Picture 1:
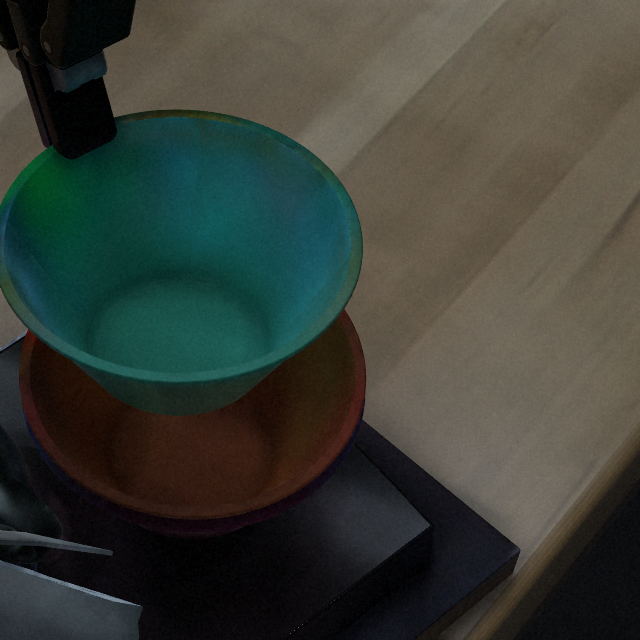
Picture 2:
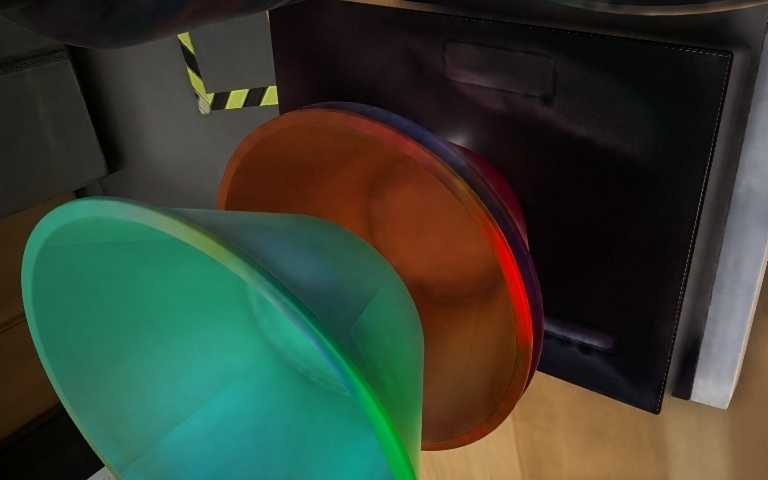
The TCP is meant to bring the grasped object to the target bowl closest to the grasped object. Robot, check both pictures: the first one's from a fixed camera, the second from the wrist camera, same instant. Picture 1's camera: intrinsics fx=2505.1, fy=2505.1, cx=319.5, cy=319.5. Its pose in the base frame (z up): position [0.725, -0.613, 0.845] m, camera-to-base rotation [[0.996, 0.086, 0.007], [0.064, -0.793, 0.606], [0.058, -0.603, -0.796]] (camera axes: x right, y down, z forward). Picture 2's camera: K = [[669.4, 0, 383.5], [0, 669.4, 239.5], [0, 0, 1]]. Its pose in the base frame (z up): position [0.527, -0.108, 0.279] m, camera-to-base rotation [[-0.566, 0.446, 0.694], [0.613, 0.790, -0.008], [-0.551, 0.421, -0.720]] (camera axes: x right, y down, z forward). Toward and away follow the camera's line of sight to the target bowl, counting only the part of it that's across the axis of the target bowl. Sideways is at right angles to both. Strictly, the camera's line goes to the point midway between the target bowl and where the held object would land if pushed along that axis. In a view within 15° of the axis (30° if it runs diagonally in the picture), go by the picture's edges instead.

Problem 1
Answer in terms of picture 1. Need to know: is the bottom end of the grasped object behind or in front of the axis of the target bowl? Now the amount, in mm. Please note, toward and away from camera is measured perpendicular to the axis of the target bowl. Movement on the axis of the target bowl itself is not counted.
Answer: In front, 0.5 mm

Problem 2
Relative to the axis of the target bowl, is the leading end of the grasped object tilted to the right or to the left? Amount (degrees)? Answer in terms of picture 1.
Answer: Right, 1°

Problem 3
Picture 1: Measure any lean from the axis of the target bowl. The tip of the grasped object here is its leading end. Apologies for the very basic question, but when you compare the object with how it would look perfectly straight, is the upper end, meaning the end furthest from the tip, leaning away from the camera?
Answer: Yes

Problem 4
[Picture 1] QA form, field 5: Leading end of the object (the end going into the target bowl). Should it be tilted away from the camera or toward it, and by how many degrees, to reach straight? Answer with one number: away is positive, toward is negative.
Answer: 3°

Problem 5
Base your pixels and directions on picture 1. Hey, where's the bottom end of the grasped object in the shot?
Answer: [178, 346]

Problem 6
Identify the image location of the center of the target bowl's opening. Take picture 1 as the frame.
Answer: [193, 370]

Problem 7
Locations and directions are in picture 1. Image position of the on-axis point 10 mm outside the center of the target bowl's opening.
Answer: [193, 353]

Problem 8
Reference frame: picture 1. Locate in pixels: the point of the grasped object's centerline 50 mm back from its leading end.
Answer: [178, 248]

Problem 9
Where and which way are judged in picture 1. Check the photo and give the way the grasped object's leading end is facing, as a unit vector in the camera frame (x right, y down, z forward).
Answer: [-0.05, 0.65, 0.76]

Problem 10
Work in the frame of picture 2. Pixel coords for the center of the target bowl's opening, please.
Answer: [352, 294]

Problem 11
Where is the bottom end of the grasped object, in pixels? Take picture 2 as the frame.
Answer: [331, 308]

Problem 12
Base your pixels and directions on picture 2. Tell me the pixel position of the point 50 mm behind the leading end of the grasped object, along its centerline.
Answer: [216, 418]

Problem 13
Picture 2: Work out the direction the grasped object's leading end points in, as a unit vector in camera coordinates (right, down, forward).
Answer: [0.50, -0.46, 0.73]

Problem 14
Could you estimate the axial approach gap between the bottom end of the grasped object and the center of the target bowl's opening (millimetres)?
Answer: 14.2 mm

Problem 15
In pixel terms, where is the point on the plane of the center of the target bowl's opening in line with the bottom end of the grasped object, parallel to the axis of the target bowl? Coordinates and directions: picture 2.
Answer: [359, 285]

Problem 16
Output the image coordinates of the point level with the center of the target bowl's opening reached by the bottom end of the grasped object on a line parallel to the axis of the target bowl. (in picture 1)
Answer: [177, 371]

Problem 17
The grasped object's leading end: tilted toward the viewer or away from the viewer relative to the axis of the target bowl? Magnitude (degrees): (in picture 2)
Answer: Away, 1°

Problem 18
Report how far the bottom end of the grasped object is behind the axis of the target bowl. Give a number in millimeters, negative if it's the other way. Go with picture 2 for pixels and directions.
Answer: -5.4

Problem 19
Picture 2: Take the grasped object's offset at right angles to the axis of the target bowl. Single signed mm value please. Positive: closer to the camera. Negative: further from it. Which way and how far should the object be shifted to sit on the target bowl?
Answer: -5.4
